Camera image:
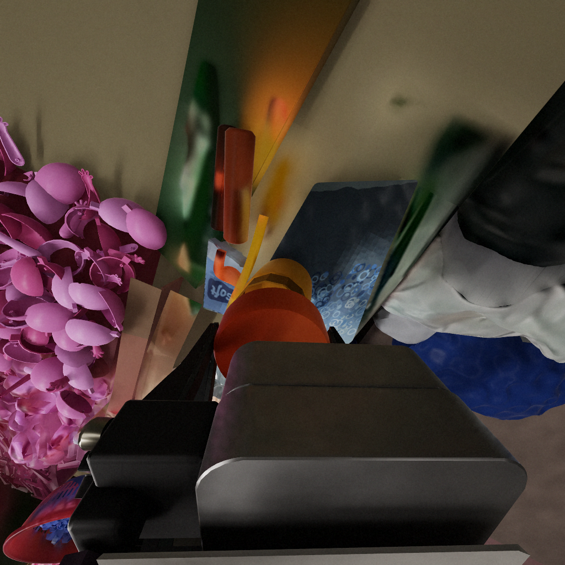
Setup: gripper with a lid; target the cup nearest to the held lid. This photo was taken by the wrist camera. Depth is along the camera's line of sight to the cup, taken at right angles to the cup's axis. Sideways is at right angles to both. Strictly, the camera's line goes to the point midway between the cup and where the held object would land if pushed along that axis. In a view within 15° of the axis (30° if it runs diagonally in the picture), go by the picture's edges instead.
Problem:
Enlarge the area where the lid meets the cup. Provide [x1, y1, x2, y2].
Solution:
[210, 210, 380, 380]
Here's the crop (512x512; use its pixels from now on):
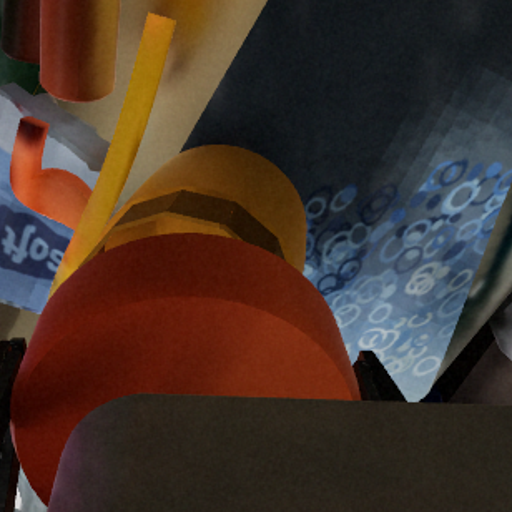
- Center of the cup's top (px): (178, 317)
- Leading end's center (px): (188, 370)
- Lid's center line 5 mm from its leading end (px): (187, 384)
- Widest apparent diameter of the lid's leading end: 312 px
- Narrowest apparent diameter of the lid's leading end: 255 px
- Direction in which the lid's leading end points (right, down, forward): [-0.03, -0.41, 0.91]
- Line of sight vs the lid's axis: 37°
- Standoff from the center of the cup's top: 38.5 mm
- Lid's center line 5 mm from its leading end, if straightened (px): (183, 382)
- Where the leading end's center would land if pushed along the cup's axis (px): (216, 296)
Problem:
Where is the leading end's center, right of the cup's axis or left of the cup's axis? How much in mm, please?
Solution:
7.5 mm right
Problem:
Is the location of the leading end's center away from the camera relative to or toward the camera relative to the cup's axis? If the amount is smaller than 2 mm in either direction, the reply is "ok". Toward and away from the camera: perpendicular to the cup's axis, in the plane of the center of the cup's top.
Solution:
Toward
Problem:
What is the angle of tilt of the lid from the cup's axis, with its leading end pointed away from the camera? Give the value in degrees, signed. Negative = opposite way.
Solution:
-1
